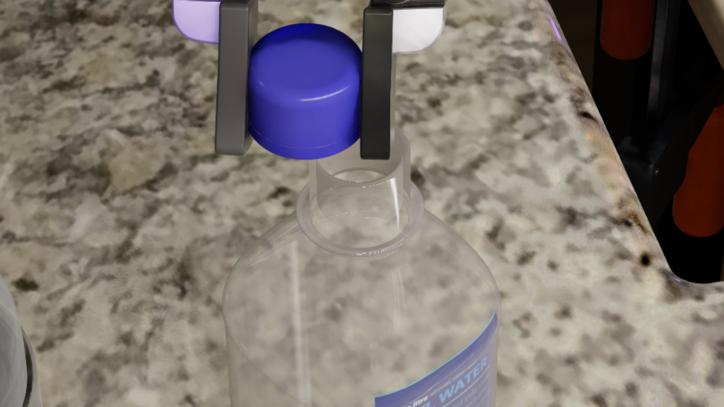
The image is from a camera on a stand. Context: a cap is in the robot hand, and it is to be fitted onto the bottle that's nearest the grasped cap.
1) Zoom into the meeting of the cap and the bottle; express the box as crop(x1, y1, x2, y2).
crop(160, 0, 480, 320)
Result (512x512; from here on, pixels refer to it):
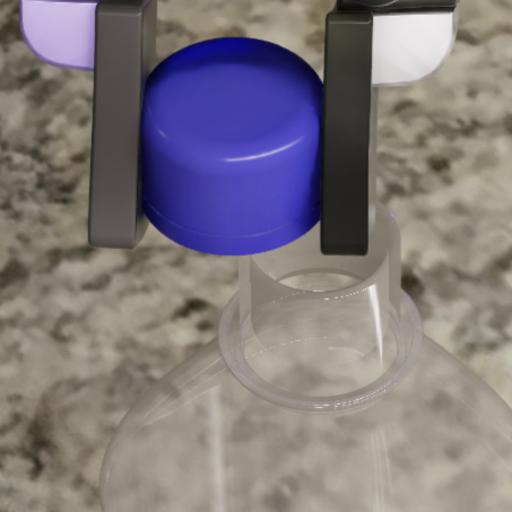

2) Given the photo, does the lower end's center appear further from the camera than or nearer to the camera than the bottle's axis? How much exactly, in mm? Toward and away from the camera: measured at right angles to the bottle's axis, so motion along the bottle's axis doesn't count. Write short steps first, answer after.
Lower end at (235, 187), bottle at (319, 240)
Gap along the axis ≈ 9.8 mm
Pushed straight on, it lands at (237, 232)
Its miss has a component of 10.2 px further from the camera
Scale that way ≈ 4.61 px/mm
Offset = 10.2 / 4.61 = 2.2 mm
=> 2.2 mm further
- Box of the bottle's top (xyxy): [237, 183, 401, 299]
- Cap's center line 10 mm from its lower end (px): (233, 140)
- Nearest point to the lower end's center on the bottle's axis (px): (318, 195)
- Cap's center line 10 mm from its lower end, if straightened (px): (234, 140)
